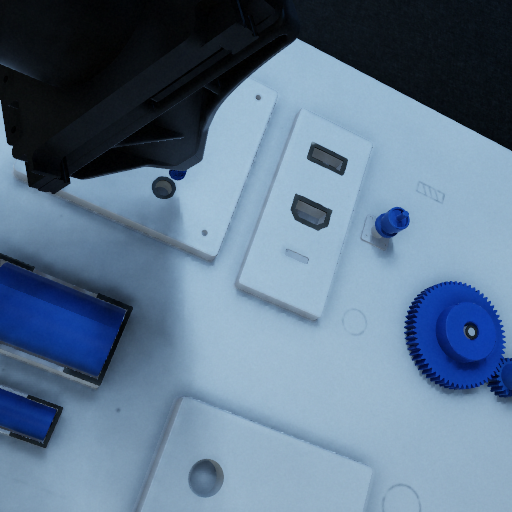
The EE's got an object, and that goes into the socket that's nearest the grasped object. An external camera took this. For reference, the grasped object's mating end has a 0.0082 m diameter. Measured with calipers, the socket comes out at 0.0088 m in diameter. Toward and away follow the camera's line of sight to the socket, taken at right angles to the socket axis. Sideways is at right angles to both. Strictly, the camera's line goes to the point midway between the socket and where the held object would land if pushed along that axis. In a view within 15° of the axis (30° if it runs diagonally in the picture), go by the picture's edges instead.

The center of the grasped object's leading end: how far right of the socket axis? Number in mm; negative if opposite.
+3.0
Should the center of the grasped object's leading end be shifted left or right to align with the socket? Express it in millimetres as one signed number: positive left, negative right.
+3.0
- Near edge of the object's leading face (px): (174, 179)
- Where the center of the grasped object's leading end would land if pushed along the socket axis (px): (170, 186)
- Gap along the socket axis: 18.5 mm
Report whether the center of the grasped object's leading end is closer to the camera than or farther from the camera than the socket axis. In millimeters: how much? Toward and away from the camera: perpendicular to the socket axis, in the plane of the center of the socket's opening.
Farther, 2.1 mm
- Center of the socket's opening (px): (163, 187)
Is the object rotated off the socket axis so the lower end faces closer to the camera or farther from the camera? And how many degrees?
Hard to tell from this view: somewhere between 20° closer and 17° farther. I'd look again from closer, or from another side.
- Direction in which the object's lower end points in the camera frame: [-0.25, 0.36, 0.90]
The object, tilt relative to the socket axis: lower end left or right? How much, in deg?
Unclear from this view: somewhere between 16° left and 21° right. A closer look or another angle would help.
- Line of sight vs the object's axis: 30°
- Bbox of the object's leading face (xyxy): [168, 166, 185, 180]
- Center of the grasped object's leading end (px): (177, 173)
